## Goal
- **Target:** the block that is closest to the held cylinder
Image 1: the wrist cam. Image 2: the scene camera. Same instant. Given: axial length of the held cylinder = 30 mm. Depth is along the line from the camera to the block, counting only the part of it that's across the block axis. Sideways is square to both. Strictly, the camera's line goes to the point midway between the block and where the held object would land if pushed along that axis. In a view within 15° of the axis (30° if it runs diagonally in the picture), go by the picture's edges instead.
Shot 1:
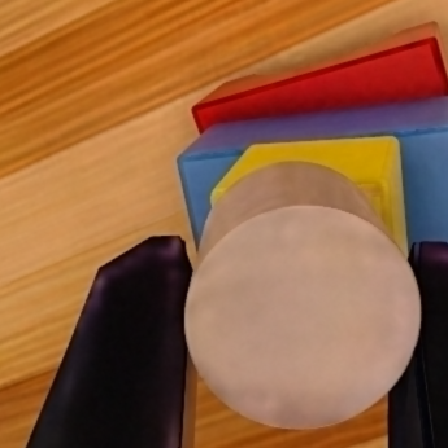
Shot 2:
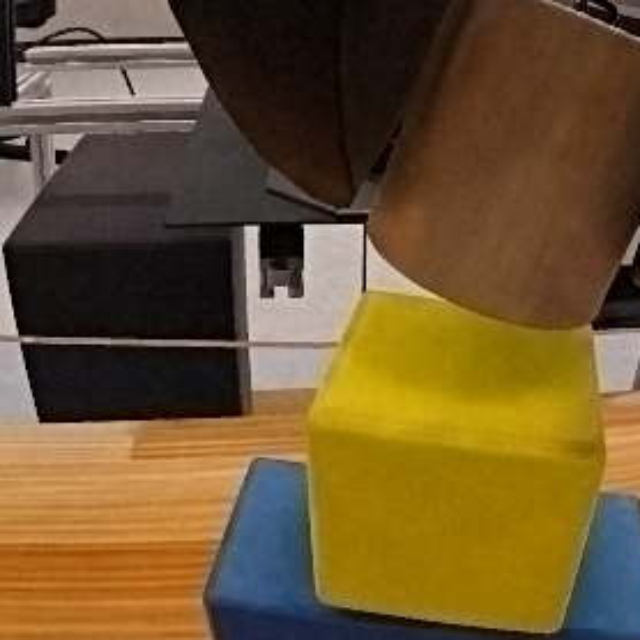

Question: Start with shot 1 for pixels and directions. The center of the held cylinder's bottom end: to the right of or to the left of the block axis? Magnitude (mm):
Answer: left, 3.1 mm
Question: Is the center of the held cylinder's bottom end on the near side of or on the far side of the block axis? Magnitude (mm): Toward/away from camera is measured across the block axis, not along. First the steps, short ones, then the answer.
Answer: Shot 1: leading end at [293, 249], block at [306, 268]
Shot 2: leading end at [482, 266], block at [468, 358]
Let g be the gap along the axis, d the offset away from shot 1's camera, and s the offset to the right in shot 1
s ≈ -3.1 mm
In shot 1 it looks -2.1 mm out along the axis: 0.45 g + 0.89 d + 0.02 s = -2.1
In shot 2 it looks 10.6 mm out along the axis: 0.84 g - 0.47 d - 0.26 s = 10.6
Solving: g = 8.1 mm, d = -6.4 mm
=> near side, 6.4 mm
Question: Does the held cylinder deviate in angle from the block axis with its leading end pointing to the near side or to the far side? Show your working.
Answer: Leading end at [293, 249]
20 mm back along its center line: [300, 292]
If it were straight, that would be at [265, 310]
The difference has a component of 26.9 px to the near side
At about 6.76 px/mm, that's 26.9 / 6.76 = 4.0 mm
Its tail end leans asin(4.0 / 20) = 12° that way, so its leading end points to the far side
=> far side
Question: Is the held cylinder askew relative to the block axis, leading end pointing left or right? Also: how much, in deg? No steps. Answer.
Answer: left, 10°
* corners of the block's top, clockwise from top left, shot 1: [206, 192], [388, 183], [402, 342], [230, 346]
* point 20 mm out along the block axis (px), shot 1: [282, 327]
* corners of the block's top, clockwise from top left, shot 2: [363, 282], [594, 315], [611, 457], [301, 415]
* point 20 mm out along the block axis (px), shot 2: [490, 188]
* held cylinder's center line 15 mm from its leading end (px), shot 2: [532, 145]
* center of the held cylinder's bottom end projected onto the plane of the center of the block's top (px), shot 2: [474, 327]
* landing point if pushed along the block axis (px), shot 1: [302, 229]
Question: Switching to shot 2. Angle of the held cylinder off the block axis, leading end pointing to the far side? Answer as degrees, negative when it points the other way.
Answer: -6
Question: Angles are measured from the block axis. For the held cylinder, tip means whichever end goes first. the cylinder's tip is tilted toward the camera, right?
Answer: yes
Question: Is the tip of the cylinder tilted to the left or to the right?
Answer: The tip is tilted to the left.
